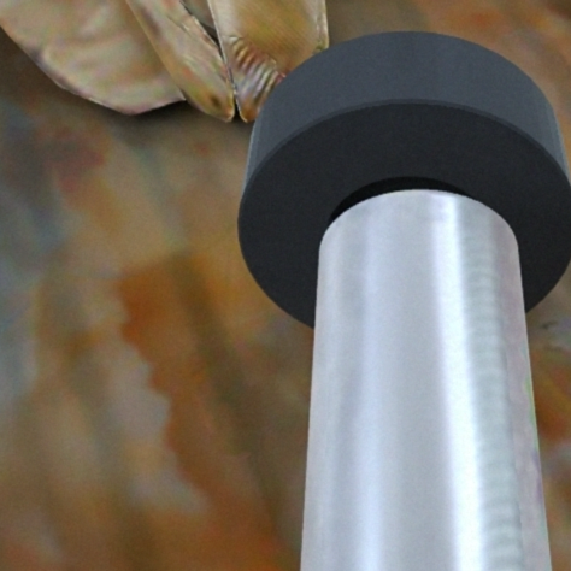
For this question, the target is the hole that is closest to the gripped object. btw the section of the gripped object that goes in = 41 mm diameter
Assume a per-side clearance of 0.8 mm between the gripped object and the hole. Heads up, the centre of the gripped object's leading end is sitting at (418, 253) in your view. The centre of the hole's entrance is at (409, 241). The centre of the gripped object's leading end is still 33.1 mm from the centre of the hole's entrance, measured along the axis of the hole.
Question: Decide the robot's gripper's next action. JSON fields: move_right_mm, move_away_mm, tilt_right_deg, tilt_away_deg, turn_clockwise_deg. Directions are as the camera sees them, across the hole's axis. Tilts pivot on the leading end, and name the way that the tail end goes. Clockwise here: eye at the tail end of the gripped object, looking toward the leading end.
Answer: {"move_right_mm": -2.2, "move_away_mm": 27.8, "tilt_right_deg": 0, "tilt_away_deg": -8, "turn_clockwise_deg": 0}
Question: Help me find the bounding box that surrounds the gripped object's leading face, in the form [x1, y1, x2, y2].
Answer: [320, 186, 517, 310]
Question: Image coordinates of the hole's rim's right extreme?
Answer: (493, 239)
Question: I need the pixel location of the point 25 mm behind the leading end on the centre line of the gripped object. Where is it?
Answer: (421, 355)
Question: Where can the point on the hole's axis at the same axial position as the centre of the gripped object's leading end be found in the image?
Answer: (411, 341)
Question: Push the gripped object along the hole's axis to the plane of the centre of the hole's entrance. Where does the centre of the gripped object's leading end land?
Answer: (415, 154)
